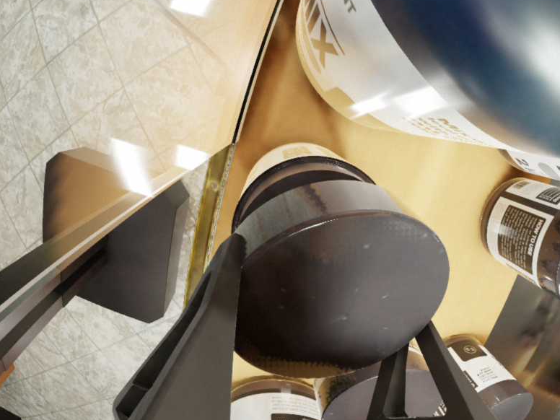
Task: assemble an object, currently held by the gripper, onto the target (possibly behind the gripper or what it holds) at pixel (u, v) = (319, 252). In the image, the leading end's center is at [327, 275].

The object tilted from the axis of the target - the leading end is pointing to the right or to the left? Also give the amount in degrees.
1° left
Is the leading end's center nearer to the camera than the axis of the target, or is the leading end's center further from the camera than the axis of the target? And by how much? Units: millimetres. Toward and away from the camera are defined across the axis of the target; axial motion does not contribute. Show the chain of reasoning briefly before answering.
Leading end at [327, 275], target at [319, 252]
Gap along the axis ≈ 23.2 mm
Pushed straight on, it lands at [320, 254]
Its miss has a component of 2.2 px further from the camera
Scale that way ≈ 1.8 px/mm
Offset = 2.2 / 1.8 = 1.2 mm
Answer: 1.2 mm further
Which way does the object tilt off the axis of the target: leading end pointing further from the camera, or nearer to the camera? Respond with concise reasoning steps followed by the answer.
Leading end at [327, 275]
20 mm back along its center line: [341, 308]
If it were straight, that would be at [336, 299]
The difference has a component of 10.1 px further from the camera
At about 2.08 px/mm, that's 10.1 / 2.08 = 4.9 mm
Its back end leans asin(4.9 / 20) = 14° that way, so its leading end points nearer to the camera
Answer: nearer
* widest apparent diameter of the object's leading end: 209 px
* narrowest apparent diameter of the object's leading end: 155 px
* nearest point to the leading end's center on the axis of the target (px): [326, 273]
